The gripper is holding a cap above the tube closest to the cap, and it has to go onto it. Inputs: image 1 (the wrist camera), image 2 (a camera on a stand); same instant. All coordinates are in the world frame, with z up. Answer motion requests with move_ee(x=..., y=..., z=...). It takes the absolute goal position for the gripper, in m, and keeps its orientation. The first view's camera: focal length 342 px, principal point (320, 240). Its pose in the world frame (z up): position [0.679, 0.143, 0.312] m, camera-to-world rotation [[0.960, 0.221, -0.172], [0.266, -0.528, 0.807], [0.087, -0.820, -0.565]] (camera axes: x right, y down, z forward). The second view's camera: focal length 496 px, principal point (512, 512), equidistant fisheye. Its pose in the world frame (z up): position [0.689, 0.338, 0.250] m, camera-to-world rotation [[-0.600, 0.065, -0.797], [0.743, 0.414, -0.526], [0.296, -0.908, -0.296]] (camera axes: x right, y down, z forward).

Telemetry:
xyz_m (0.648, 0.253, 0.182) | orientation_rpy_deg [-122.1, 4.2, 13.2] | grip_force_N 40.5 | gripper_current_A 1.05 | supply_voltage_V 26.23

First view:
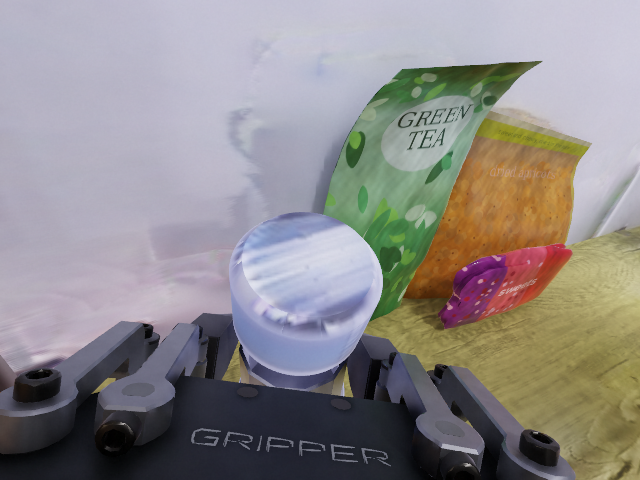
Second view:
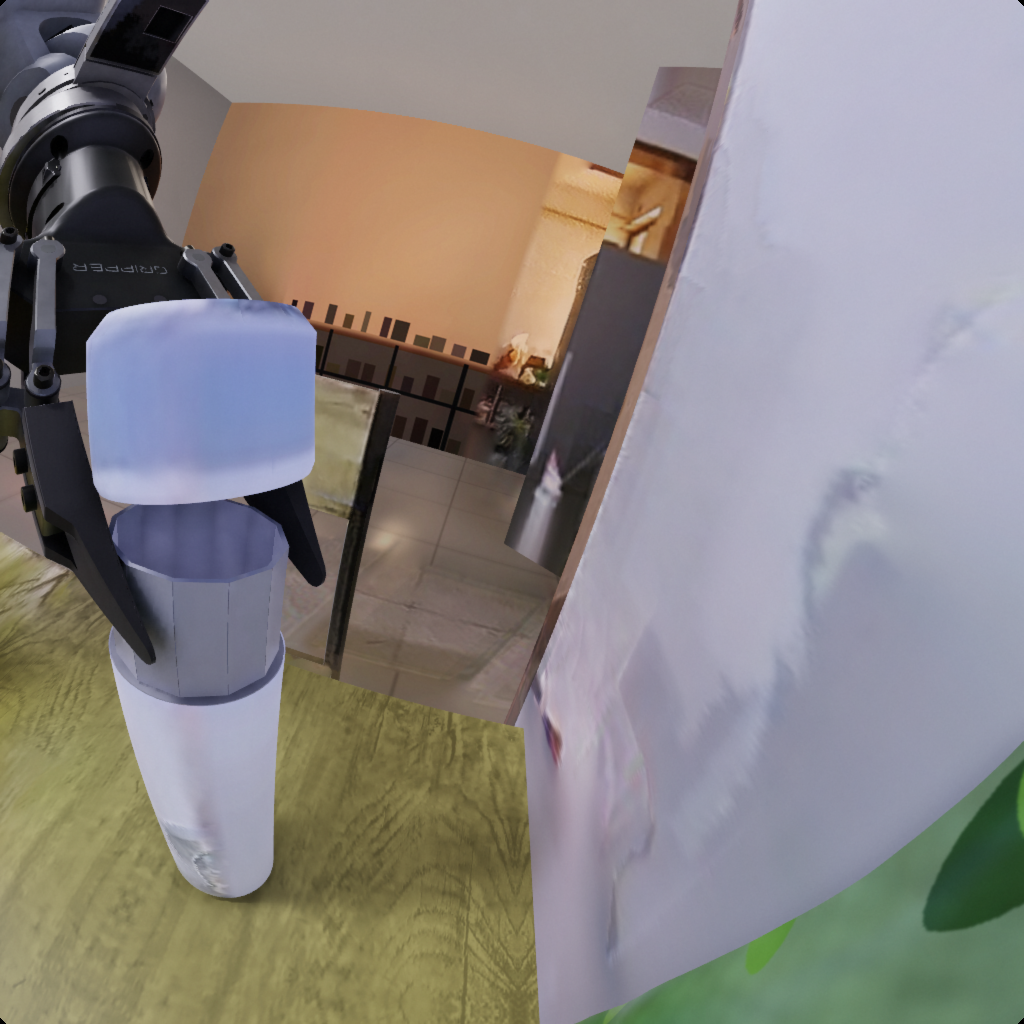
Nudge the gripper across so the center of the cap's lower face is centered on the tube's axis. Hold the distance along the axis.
move_ee(x=0.648, y=0.251, z=0.182)
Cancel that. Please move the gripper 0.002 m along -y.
move_ee(x=0.648, y=0.251, z=0.182)
